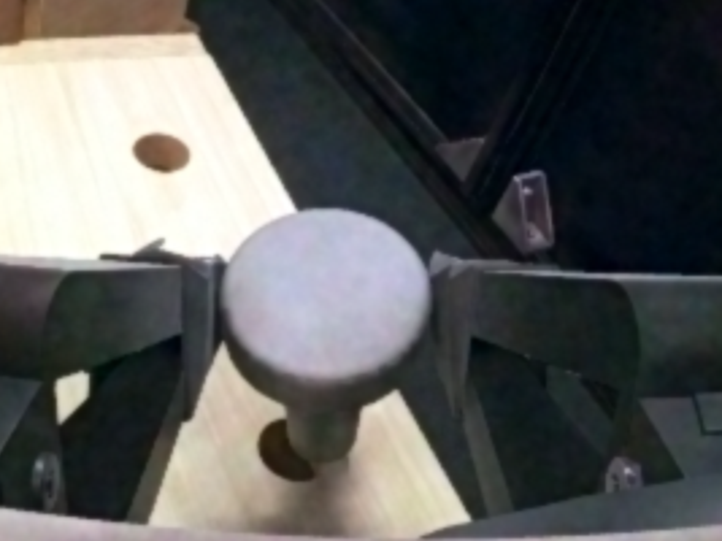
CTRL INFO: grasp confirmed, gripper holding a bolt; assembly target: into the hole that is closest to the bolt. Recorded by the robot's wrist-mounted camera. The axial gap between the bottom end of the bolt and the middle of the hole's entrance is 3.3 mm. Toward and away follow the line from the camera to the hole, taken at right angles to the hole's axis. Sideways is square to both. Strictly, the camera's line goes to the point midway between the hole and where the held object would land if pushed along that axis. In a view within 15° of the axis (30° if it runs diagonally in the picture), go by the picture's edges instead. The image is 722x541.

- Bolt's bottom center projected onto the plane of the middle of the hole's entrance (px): (318, 440)
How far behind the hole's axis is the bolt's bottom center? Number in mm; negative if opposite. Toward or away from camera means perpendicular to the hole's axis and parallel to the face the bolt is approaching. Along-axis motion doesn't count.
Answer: 4.7
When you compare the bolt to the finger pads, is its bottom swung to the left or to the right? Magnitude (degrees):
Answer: Right, 2°
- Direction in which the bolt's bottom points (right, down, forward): [0.02, 0.68, 0.74]
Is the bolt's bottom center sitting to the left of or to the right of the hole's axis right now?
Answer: Right
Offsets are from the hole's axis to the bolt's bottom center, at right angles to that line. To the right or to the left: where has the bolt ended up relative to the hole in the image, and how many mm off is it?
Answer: To the right, 3.7 mm
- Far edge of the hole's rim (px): (308, 422)
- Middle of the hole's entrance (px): (294, 449)
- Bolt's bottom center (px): (322, 433)
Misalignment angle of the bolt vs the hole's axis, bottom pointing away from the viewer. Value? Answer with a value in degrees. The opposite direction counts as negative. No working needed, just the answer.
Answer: 13
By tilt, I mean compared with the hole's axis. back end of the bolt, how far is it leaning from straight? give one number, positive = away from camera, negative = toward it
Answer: -13°
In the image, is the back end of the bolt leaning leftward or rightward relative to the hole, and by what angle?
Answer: Leftward, 11°
